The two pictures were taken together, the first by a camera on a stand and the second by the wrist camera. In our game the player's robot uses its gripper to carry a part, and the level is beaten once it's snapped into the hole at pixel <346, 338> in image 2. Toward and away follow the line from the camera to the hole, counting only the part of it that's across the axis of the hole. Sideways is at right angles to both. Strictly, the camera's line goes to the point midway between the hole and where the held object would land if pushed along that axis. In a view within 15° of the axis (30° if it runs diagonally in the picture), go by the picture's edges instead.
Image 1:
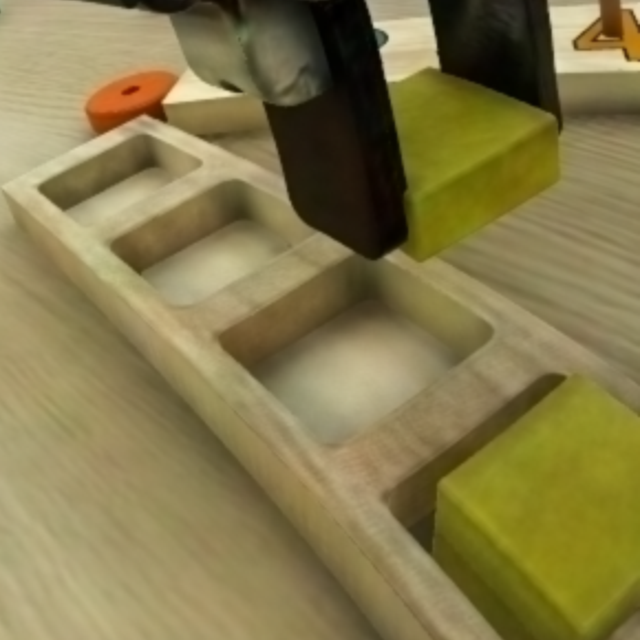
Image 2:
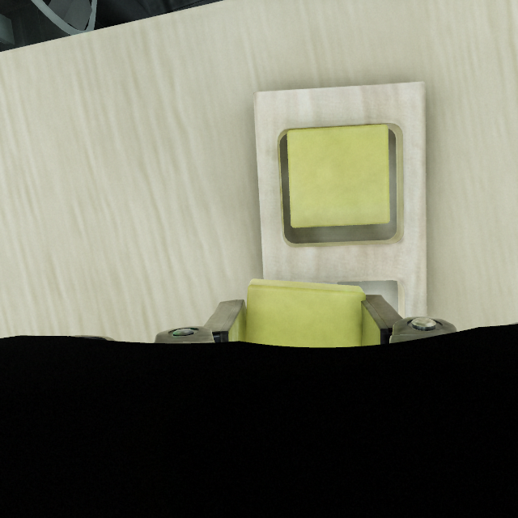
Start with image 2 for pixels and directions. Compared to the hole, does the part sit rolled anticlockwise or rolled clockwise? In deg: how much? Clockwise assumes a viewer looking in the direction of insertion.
6° clockwise
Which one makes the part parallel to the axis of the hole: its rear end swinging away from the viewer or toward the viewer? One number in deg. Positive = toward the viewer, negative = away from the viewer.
0
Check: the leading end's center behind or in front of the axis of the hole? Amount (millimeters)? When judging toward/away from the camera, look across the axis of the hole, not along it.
10.7 mm in front
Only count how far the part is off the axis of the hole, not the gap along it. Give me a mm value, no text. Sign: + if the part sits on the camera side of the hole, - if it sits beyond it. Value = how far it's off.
10.7
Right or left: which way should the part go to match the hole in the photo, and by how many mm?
Right, 13.3 mm
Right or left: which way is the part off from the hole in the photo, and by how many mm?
Left, 13.3 mm
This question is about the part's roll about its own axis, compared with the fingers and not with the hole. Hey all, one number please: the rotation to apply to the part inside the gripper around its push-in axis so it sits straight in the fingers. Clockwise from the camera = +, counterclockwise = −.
-7°
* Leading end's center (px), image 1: [432, 184]
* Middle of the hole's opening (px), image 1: [353, 334]
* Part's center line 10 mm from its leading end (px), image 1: [423, 125]
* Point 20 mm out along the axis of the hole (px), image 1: [339, 234]
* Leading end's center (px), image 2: [301, 335]
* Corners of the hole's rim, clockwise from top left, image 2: [285, 283], [405, 279], [406, 392], [289, 393]
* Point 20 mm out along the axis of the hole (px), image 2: [352, 357]
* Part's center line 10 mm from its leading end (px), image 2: [302, 345]
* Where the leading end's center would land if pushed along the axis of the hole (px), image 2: [301, 314]
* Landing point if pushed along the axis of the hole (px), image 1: [442, 316]
